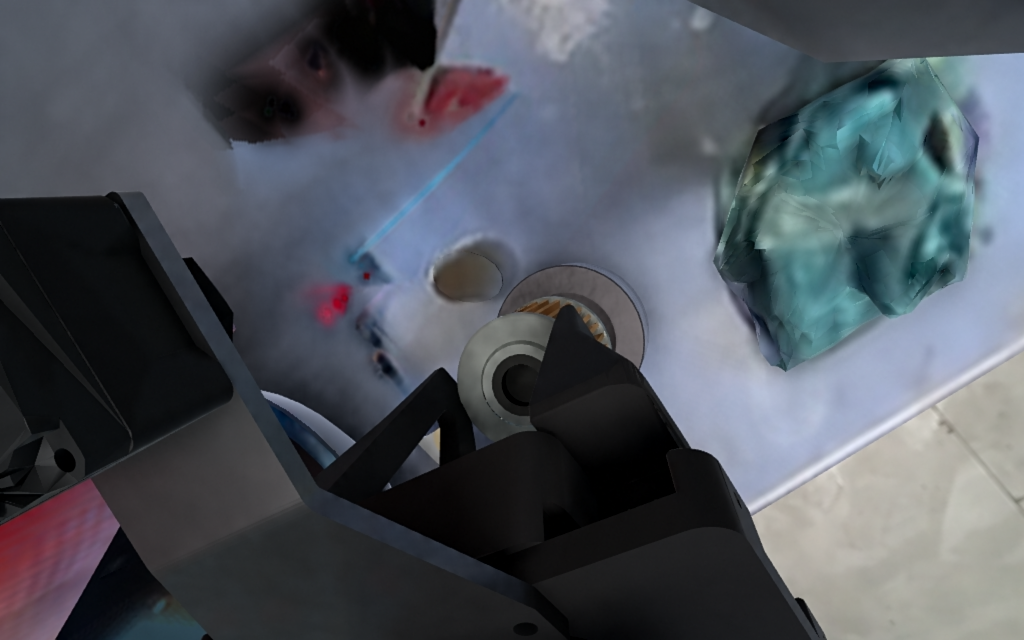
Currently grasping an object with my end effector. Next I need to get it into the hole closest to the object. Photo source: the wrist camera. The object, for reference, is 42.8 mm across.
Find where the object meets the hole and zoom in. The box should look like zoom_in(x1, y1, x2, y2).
zoom_in(410, 190, 660, 440)
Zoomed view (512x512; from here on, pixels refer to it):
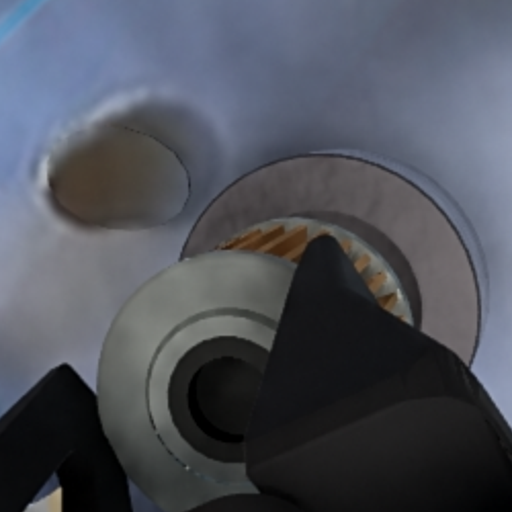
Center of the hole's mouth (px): x=320, y=310
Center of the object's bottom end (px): x=296, y=333
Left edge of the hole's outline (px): x=223, y=306
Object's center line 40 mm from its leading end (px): x=245, y=384
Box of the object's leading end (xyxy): [185, 218, 413, 446]
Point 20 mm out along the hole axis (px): x=302, y=325
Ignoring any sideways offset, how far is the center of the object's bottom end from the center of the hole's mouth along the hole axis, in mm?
Can't tell exactly when looking along the axis: probably 38 to 66 mm. A side view would settle it.
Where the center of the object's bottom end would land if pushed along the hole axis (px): x=339, y=298
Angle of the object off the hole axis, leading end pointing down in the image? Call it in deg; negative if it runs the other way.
-1
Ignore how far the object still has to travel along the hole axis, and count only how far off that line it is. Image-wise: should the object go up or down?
Down
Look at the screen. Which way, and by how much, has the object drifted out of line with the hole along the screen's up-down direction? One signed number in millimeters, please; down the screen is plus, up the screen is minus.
-3.0 mm
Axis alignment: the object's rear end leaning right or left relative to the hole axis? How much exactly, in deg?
Right, 1°
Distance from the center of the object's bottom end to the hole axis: 5.0 mm
